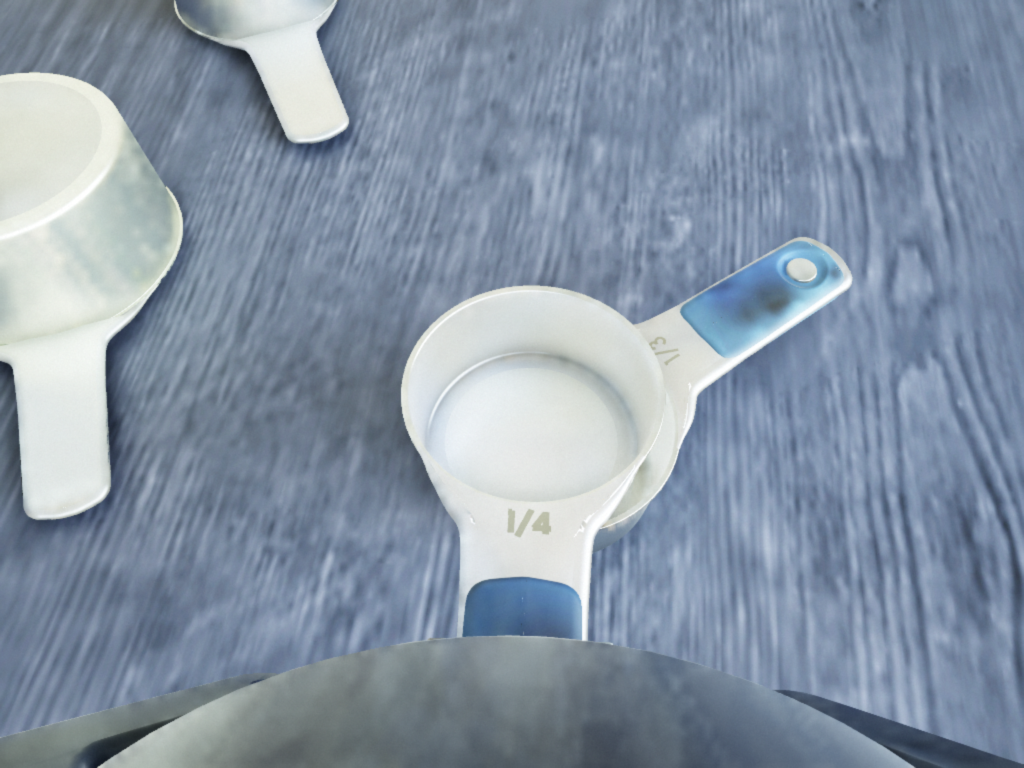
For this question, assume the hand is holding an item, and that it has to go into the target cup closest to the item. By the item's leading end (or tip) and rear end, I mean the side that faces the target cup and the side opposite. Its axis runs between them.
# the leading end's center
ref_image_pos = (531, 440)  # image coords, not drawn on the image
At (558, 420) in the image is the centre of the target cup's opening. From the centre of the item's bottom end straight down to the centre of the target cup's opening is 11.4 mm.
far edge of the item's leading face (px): (534, 352)
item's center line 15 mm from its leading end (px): (532, 409)
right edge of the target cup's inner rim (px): (675, 424)
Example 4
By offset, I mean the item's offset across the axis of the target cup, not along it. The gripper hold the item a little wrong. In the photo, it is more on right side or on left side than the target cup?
Left side
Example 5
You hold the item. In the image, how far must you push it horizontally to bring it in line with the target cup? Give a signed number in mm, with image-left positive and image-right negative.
-7 mm
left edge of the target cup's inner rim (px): (443, 416)
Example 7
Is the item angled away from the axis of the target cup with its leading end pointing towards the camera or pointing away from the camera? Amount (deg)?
1° towards
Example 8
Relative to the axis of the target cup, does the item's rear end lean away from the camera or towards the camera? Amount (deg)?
1° away
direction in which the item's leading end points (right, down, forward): [0.00, 0.55, 0.84]
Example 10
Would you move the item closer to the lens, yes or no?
No
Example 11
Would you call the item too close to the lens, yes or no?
Yes
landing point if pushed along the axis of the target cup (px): (531, 461)
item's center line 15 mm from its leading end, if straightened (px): (531, 411)
